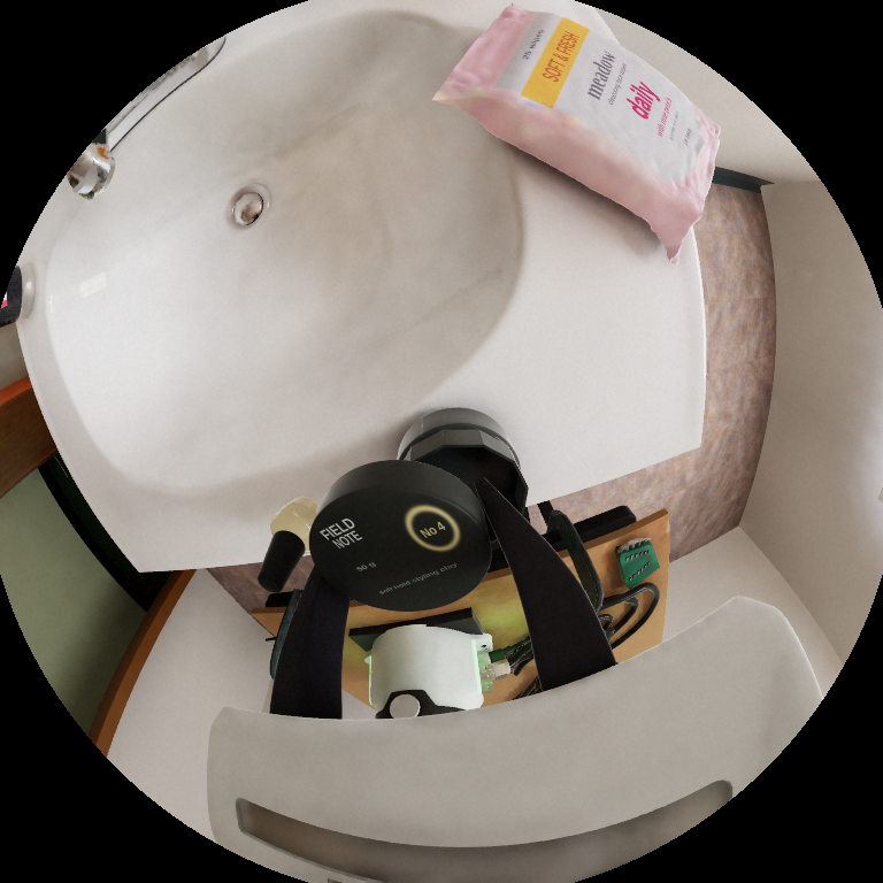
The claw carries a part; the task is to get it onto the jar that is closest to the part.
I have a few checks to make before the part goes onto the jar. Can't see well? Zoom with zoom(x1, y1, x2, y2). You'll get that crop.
zoom(210, 320, 600, 710)
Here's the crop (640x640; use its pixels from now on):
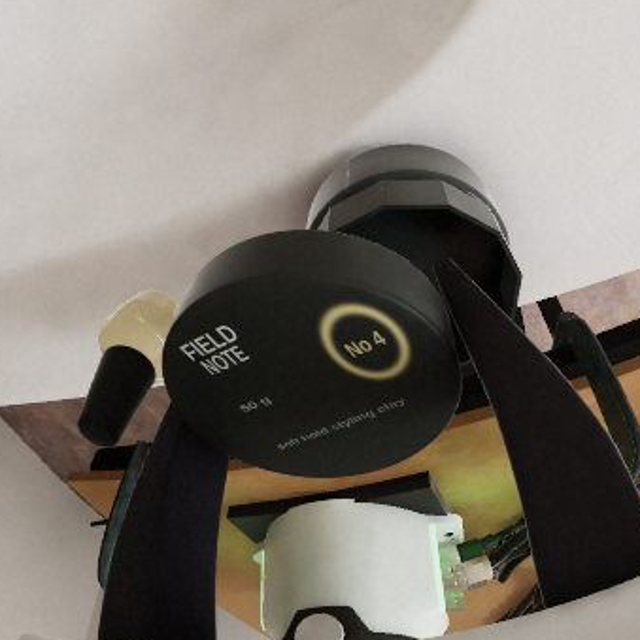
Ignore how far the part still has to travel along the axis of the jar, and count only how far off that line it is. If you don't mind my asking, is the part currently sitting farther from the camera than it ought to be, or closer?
farther
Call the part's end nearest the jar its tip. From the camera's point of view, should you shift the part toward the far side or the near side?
The near side
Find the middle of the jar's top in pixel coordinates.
[411, 303]
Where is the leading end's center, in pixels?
[314, 345]
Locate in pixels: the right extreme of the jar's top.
[520, 299]
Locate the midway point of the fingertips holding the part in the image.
[324, 320]
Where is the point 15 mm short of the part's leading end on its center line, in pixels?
[310, 385]
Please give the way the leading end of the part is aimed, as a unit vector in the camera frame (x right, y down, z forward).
[-0.03, -0.45, 0.89]
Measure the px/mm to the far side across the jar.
2.7
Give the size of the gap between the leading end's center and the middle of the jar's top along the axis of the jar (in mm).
16.5 mm
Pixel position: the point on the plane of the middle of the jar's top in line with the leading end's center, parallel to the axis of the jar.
[318, 307]
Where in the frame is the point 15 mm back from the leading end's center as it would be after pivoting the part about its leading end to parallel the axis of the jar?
[310, 385]
